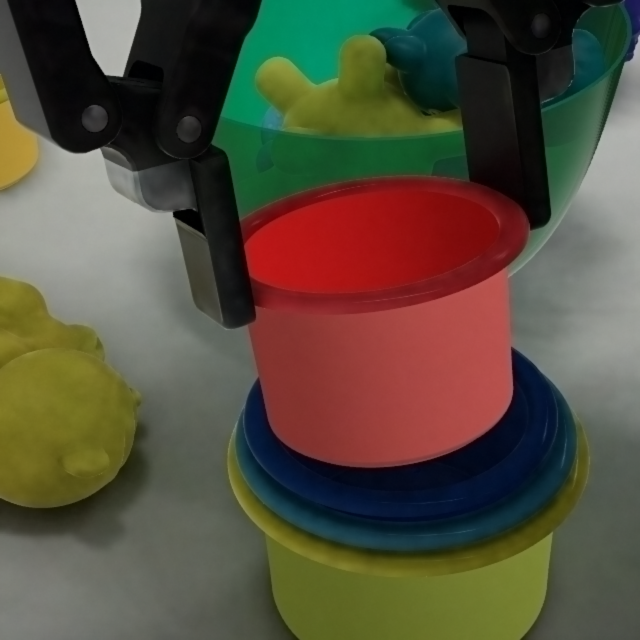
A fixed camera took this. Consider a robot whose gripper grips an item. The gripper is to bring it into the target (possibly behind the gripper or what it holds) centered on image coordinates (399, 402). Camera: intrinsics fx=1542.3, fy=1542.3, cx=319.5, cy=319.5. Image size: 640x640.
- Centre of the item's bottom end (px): (390, 408)
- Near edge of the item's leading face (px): (389, 471)
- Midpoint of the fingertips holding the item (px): (380, 294)
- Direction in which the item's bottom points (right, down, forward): [0.13, 0.89, 0.43]
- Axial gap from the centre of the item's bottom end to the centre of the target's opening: 7 mm
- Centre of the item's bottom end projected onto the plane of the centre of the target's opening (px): (391, 431)

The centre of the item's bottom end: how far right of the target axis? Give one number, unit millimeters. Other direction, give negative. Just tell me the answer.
-2

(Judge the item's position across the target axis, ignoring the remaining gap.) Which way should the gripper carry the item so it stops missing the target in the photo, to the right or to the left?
It should carry it to the right.

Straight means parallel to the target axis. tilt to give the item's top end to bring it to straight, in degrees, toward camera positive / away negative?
+8°

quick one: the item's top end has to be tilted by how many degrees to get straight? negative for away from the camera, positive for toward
+8°

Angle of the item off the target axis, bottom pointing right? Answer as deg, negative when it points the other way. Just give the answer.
6

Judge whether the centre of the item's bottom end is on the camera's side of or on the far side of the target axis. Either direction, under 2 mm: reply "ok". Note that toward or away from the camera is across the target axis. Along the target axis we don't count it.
Camera's side

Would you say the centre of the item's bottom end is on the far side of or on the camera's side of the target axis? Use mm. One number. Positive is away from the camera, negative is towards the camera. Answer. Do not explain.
-11
